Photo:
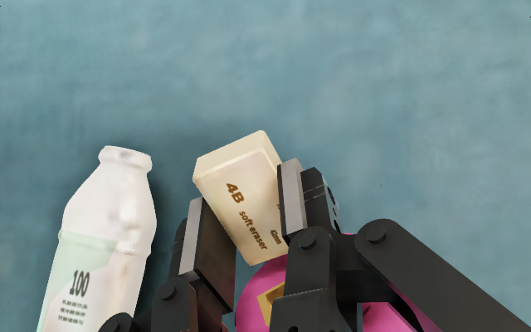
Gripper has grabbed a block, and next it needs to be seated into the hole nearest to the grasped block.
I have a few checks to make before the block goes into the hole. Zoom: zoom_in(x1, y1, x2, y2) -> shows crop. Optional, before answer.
zoom_in(120, 12, 440, 332)
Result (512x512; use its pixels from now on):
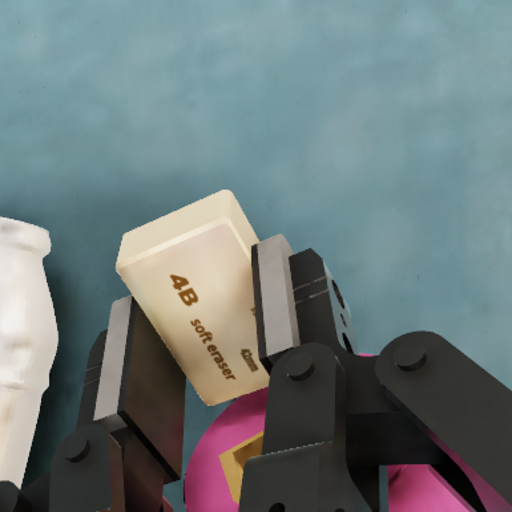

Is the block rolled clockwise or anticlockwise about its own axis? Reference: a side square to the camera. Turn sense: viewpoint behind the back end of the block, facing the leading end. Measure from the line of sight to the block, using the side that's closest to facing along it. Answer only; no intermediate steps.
Clockwise

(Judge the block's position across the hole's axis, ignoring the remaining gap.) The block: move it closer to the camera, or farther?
Closer

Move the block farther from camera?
No

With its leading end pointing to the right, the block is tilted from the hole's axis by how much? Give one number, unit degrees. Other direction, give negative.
1.8

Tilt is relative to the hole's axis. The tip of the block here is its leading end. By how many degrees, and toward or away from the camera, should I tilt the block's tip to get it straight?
4.1 degrees, toward the camera.

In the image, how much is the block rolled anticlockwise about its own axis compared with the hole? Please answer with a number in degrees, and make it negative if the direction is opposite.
-16.1

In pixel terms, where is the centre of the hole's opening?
(298, 438)

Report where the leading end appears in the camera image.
(261, 374)

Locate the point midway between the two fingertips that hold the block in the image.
(217, 316)

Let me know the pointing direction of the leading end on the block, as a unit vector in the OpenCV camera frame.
[0.45, 0.76, 0.46]

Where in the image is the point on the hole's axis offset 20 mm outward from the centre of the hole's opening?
(257, 368)

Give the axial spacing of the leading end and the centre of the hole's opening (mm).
6.2 mm

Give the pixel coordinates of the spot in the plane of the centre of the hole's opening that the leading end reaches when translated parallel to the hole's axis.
(273, 394)
